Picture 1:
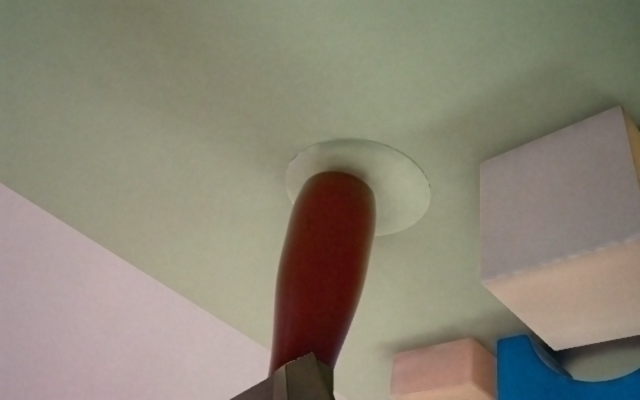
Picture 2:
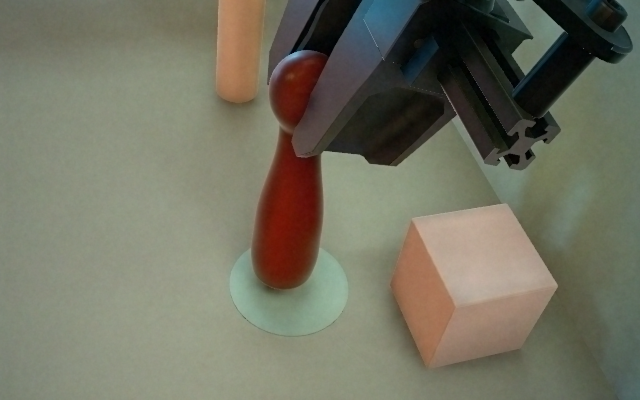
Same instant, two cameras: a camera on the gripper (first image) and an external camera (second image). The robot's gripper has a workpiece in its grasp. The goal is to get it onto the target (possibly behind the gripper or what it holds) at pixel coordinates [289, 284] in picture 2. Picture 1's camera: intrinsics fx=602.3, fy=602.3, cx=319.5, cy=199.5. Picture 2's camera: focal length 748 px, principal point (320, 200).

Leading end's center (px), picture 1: (338, 195)
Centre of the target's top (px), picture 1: (356, 192)
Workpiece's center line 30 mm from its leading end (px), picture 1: (313, 308)
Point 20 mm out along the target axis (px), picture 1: (344, 264)
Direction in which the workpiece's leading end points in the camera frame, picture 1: [0.18, -0.74, 0.65]
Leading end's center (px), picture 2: (282, 267)
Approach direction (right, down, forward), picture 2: [-0.13, 0.67, 0.73]
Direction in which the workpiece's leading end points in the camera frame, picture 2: [-0.13, 0.70, 0.71]
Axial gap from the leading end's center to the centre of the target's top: 3.1 mm
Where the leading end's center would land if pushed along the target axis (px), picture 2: (281, 273)
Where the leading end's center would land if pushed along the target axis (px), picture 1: (340, 185)
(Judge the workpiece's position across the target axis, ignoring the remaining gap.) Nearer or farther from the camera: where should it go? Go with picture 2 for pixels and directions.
nearer
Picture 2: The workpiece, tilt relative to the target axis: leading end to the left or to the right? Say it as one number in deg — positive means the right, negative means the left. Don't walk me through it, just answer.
0
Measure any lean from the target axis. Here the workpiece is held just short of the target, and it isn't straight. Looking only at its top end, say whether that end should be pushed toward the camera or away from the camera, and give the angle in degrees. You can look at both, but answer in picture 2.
Toward the camera, 2°
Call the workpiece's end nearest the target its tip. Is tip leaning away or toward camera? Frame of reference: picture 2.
toward
